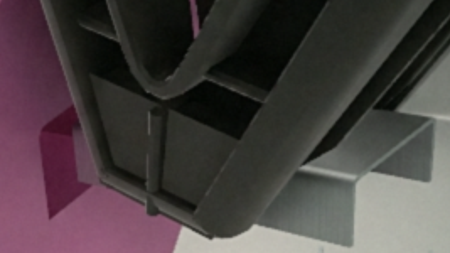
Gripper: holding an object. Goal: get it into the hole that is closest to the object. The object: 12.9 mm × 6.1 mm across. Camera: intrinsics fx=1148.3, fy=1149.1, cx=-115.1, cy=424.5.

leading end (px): (117, 125)
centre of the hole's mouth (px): (92, 139)
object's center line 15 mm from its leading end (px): (248, 151)
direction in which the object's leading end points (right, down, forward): [-0.66, -0.33, 0.68]
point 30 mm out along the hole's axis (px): (396, 190)
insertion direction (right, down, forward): [-0.73, -0.29, 0.62]
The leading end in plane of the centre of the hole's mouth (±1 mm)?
yes
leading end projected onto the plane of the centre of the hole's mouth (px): (109, 124)
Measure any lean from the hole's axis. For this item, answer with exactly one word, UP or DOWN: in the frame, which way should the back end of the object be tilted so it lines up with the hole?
UP
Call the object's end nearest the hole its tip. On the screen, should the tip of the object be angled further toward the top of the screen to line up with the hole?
No
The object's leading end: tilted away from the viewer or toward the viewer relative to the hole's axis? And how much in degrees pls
away, 5°
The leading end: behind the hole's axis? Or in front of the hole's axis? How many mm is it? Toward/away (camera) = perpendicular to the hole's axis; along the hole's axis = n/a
behind, 2.6 mm
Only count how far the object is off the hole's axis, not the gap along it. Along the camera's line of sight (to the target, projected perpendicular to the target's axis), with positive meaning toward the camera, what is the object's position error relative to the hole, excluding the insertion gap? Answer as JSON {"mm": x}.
{"mm": -2.6}
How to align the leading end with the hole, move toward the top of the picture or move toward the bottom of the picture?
down
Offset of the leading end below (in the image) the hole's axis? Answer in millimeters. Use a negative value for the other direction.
-1.7
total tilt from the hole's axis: 6°
